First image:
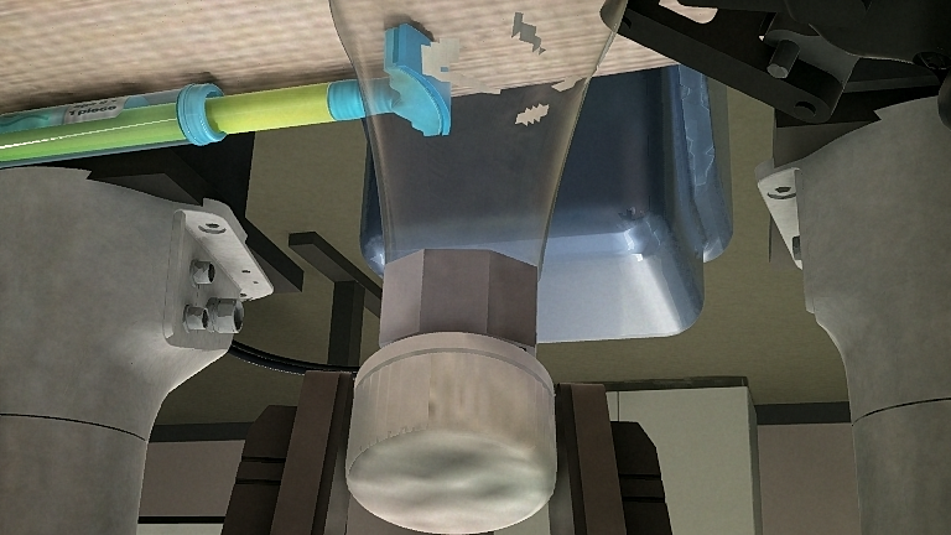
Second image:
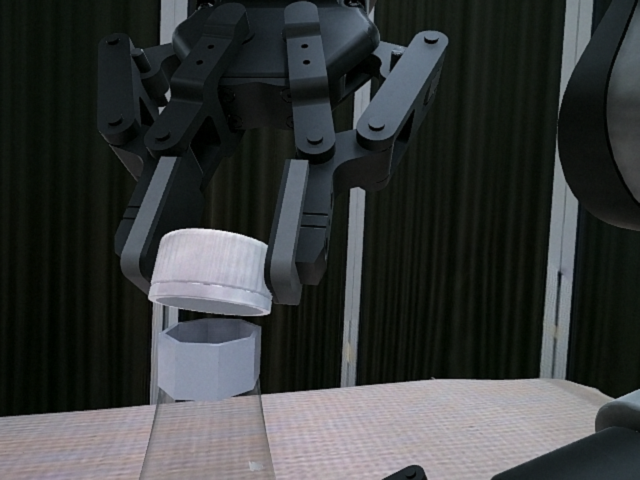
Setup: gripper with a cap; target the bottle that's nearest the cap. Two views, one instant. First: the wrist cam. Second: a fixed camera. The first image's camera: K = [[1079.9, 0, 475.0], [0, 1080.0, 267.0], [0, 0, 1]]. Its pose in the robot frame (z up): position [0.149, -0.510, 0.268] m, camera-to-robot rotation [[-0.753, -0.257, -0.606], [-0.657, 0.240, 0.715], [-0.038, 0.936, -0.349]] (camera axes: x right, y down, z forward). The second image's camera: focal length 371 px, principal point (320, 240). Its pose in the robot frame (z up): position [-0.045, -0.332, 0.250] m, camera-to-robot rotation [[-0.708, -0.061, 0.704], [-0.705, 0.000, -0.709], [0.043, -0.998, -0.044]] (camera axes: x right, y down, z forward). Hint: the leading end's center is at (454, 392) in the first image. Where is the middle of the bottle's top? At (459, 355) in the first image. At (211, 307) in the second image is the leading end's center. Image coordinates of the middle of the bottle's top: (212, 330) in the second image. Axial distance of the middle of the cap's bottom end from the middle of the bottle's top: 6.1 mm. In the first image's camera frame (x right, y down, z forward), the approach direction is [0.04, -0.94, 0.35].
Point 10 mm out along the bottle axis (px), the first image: (456, 417)
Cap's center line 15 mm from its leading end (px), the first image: (451, 476)
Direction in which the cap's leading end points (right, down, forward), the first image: [0.02, -0.75, 0.66]
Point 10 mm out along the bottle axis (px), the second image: (213, 292)
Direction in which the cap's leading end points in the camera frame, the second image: [-0.08, 0.95, -0.32]
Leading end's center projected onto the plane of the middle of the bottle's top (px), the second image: (210, 329)
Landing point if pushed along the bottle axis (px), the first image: (455, 355)

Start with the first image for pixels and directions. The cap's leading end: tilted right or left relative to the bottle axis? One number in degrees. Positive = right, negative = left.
0

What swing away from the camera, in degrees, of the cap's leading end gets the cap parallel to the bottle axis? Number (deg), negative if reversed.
-21
